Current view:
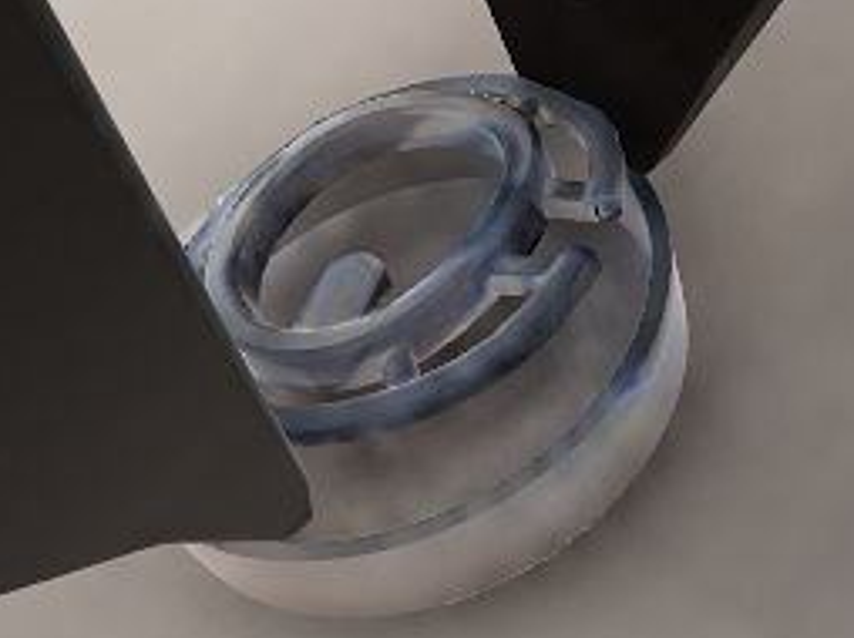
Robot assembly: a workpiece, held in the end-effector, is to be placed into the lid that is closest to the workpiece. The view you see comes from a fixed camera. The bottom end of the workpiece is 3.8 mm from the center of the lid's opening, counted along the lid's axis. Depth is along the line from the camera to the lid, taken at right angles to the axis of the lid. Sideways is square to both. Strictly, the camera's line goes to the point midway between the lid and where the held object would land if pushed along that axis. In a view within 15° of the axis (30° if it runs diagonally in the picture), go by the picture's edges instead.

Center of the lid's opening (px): (376, 304)
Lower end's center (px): (400, 249)
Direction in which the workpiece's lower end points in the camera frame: [0.33, 0.60, 0.73]
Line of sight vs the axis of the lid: 49°
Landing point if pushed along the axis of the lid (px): (417, 283)
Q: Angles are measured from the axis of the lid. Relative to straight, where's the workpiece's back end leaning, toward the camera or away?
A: It's leaning away from the camera.
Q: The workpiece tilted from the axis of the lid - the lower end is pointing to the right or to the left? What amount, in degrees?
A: Right, 3°
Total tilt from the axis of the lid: 7°
